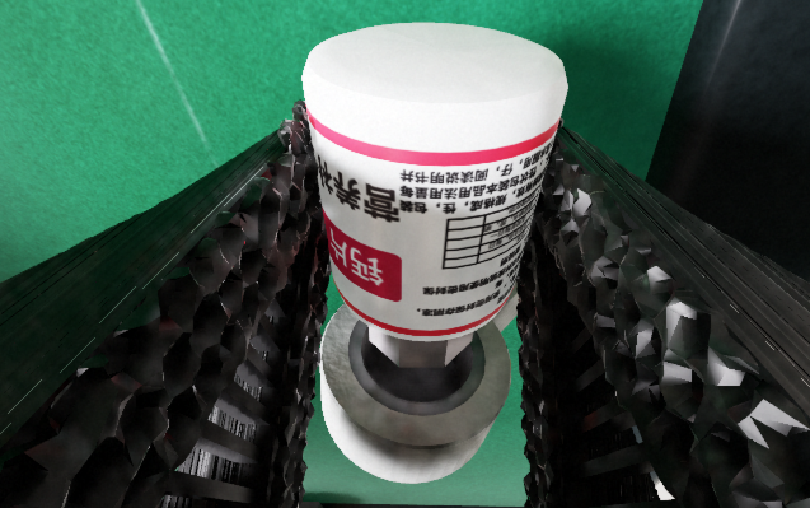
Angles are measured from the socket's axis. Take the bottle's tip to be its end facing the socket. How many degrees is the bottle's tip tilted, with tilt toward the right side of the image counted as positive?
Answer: 6°

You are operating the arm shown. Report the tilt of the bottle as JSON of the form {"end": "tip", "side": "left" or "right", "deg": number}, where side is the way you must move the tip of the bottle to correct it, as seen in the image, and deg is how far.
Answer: {"end": "tip", "side": "left", "deg": 6}

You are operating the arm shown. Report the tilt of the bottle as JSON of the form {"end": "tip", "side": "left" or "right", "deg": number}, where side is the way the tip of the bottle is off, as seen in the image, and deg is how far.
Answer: {"end": "tip", "side": "right", "deg": 6}

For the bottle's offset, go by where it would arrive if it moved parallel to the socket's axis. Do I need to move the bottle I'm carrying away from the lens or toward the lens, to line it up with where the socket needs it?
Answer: I need to move it toward the lens.
